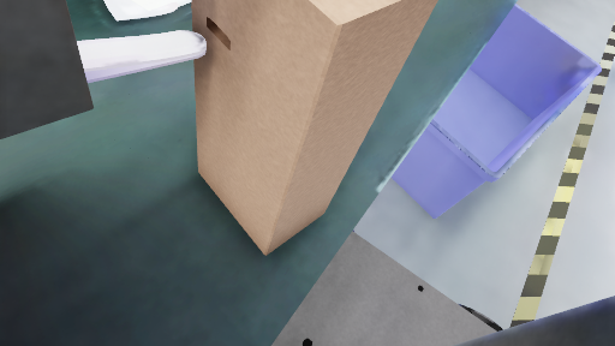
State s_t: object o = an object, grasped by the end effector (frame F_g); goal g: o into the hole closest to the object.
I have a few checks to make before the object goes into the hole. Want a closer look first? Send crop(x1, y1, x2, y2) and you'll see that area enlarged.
crop(80, 0, 280, 200)
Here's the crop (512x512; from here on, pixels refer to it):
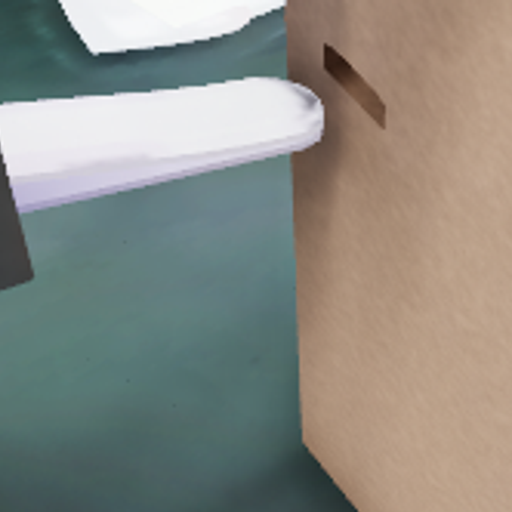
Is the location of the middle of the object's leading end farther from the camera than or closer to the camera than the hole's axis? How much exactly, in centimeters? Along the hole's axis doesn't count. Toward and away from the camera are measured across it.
0.8 cm farther
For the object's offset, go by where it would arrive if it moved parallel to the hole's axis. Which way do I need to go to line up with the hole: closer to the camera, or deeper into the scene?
Closer to the camera.
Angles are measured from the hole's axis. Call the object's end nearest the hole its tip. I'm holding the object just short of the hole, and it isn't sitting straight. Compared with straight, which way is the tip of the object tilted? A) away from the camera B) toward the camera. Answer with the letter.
A
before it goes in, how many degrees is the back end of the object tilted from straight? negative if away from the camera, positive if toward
+8°
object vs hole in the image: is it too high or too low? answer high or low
low
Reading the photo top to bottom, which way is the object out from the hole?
Toward the bottom
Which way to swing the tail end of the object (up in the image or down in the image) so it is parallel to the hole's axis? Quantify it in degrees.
8 deg down
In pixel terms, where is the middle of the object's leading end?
[314, 104]
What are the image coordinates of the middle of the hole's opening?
[353, 84]
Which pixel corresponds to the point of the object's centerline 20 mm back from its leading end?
[143, 133]
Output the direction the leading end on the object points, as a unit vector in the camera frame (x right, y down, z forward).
[0.68, -0.36, 0.64]
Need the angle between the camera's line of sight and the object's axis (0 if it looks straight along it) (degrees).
58
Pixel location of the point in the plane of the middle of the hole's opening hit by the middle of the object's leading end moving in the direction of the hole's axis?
[326, 100]
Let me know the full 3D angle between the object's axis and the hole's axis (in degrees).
11
